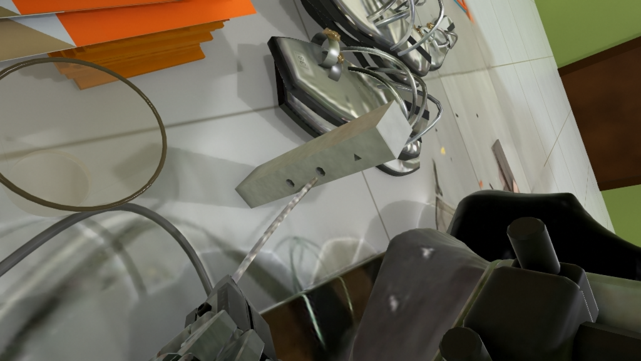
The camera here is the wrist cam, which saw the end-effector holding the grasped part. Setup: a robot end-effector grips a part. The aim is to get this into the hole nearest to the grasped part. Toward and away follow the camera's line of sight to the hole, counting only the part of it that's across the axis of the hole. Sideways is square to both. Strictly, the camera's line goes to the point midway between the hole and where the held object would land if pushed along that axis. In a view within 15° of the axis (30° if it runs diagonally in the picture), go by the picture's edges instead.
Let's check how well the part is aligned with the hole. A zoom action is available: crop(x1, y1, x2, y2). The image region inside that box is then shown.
crop(270, 130, 370, 230)
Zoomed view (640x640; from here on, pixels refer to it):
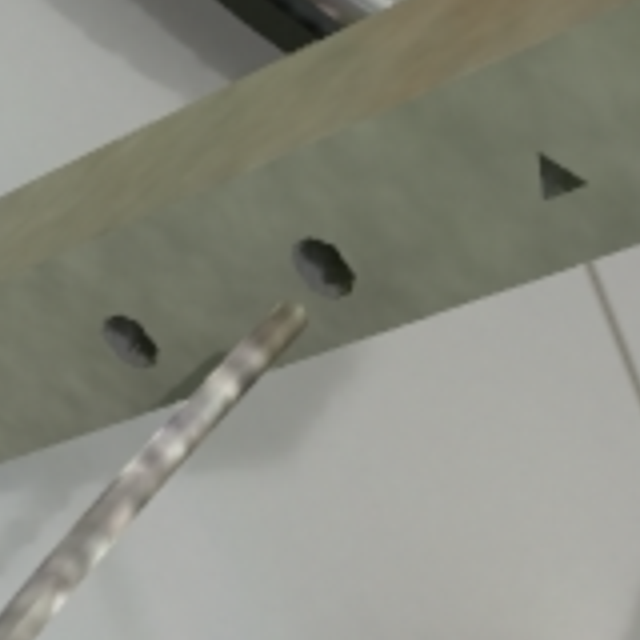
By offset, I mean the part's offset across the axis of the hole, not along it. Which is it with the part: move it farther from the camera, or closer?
Move it farther from the camera, 2.7 mm.
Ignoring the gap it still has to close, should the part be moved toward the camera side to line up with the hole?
No
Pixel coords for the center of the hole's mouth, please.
[322, 268]
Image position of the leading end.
[293, 313]
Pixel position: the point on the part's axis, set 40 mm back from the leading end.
[89, 576]
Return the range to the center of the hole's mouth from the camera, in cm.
22.9 cm
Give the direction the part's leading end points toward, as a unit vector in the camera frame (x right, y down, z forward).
[0.45, -0.60, 0.66]
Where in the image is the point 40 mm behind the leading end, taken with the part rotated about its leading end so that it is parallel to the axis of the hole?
[91, 574]
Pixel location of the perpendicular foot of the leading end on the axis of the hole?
[279, 323]
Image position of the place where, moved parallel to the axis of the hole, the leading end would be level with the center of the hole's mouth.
[336, 257]
